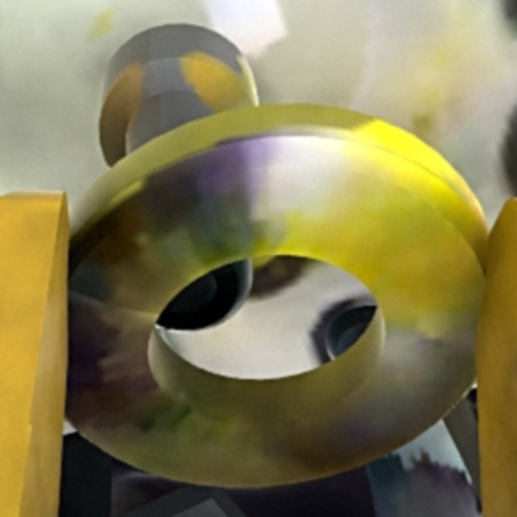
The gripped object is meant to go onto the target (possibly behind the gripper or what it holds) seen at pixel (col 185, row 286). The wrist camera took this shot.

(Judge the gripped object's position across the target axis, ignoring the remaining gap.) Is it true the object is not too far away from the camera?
Yes
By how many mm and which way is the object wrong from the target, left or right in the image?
6 mm right
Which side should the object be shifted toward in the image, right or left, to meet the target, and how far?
Left, 6 mm
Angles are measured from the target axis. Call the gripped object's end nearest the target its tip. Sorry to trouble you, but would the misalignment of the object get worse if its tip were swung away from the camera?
No
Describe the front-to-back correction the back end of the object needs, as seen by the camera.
Leaning toward the camera
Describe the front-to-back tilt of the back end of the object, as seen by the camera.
Leaning away from the camera
